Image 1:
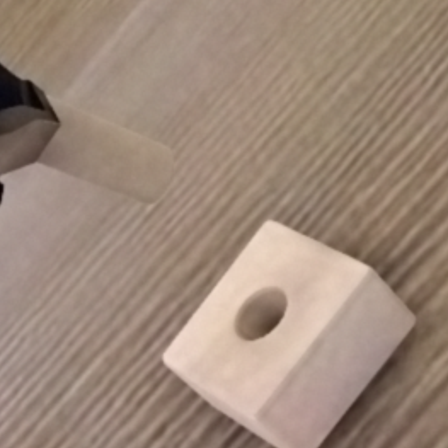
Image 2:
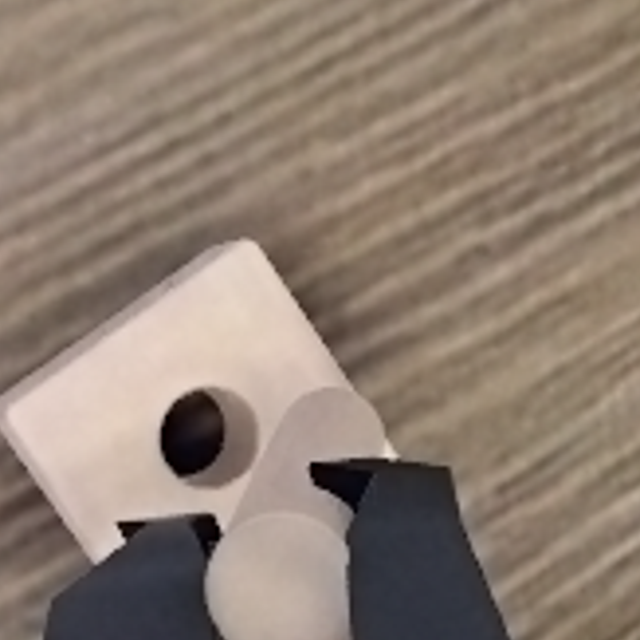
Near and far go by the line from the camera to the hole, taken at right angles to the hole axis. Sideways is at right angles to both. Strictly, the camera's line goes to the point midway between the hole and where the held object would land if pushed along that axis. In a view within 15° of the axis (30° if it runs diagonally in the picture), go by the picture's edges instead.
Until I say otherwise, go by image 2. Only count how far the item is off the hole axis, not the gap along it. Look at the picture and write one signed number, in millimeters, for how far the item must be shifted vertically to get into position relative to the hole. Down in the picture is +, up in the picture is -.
+1.2 mm
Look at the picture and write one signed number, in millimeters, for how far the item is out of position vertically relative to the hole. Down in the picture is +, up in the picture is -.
-1.2 mm
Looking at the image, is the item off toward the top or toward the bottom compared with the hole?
It's off toward the top of the image.
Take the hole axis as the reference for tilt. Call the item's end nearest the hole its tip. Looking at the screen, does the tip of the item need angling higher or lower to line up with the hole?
Lower
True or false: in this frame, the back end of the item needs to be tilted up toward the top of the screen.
True
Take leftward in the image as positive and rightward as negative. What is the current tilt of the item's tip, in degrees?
-19°
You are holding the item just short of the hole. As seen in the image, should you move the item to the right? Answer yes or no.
No
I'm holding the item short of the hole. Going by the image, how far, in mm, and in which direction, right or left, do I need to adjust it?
3.5 mm, left
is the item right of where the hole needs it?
yes
